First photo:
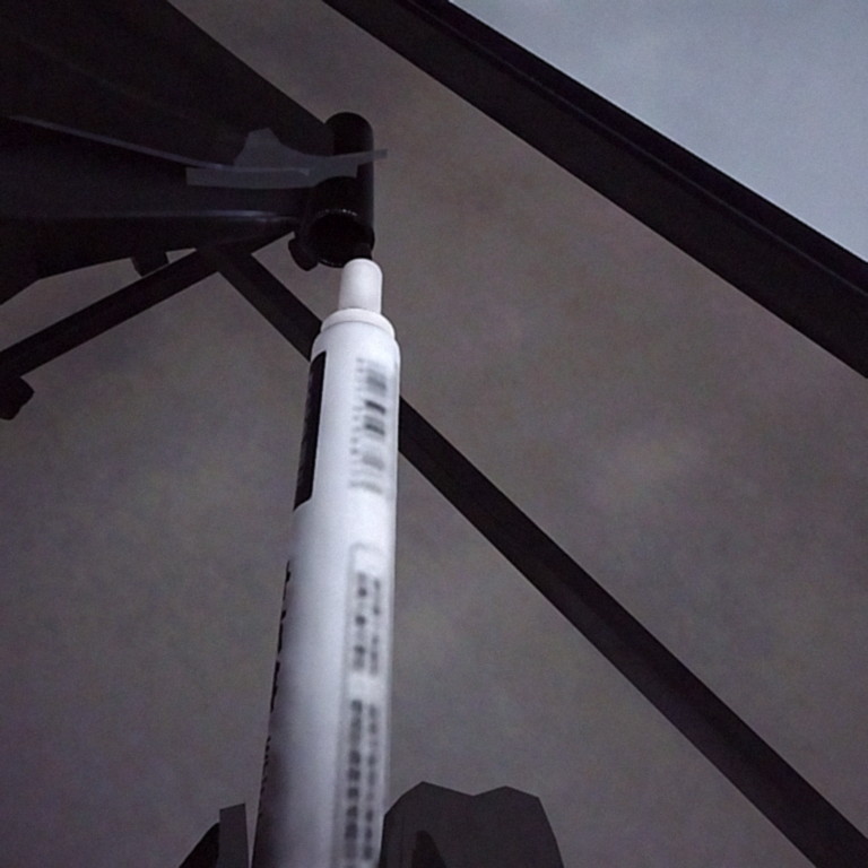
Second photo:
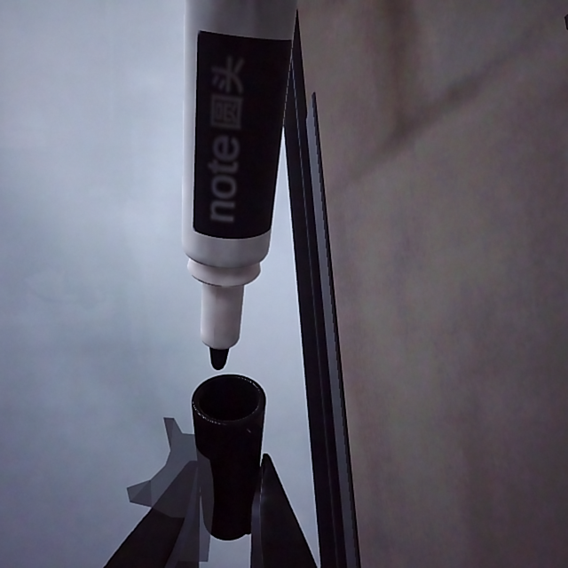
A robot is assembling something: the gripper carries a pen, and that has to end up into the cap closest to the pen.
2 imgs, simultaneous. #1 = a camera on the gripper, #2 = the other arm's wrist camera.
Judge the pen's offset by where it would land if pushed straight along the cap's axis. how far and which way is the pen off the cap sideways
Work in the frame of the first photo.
5.0 mm right
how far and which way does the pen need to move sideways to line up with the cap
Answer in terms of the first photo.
5.0 mm left
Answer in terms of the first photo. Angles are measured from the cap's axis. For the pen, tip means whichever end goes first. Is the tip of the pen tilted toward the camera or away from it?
toward
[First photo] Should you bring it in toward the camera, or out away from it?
Out away from it
